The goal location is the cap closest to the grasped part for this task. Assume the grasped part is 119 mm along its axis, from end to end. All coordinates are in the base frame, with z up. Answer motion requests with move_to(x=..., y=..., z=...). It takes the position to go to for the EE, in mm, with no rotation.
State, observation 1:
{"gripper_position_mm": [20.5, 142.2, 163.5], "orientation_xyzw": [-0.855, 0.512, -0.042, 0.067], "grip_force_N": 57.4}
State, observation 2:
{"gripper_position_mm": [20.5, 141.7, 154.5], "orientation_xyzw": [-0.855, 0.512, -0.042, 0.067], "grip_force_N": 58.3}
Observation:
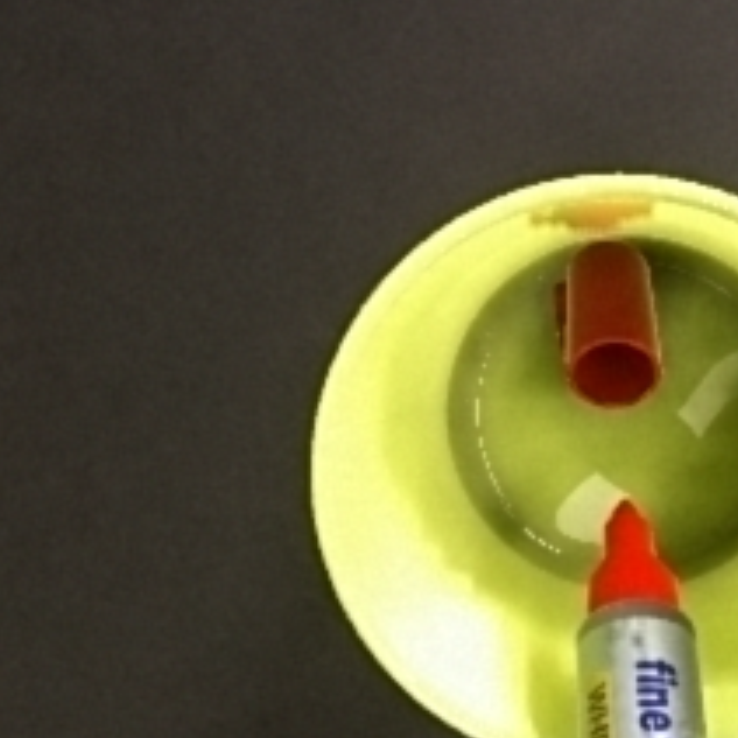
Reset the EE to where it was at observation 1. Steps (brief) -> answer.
Now at [20.5, 141.7, 154.5]
Move by [0.0, 0.5, 9.0]
x: 20.5 + 0.0 = 20.5
y: 141.7 + 0.5 = 142.2
z: 154.5 + 9.0 = 163.5
Answer: move_to(x=20.5, y=142.2, z=163.5)
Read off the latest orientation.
[-0.855, 0.512, -0.042, 0.067]
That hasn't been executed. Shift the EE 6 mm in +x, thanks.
move_to(x=26.5, y=141.7, z=154.5)
